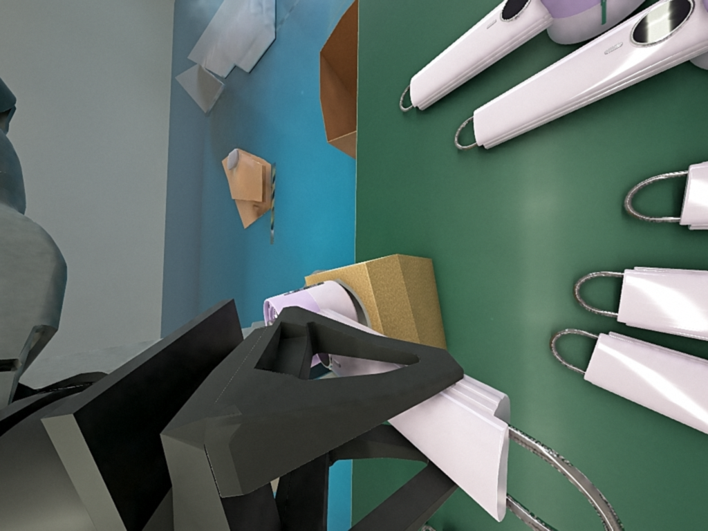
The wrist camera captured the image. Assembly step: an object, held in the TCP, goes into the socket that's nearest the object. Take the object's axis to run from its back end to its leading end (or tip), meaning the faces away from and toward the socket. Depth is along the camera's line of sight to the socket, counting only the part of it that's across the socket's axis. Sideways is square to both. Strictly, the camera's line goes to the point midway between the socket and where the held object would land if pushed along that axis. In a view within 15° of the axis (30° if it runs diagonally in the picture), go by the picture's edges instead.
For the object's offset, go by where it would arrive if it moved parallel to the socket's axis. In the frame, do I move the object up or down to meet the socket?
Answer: down
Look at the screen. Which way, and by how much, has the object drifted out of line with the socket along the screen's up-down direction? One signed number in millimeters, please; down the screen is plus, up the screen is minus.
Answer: -8.0 mm
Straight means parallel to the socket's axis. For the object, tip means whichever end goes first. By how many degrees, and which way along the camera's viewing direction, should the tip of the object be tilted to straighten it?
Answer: 2.1° away from the camera
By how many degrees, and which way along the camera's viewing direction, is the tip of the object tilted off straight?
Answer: 2.1° toward the camera
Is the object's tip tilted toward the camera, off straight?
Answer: Yes.
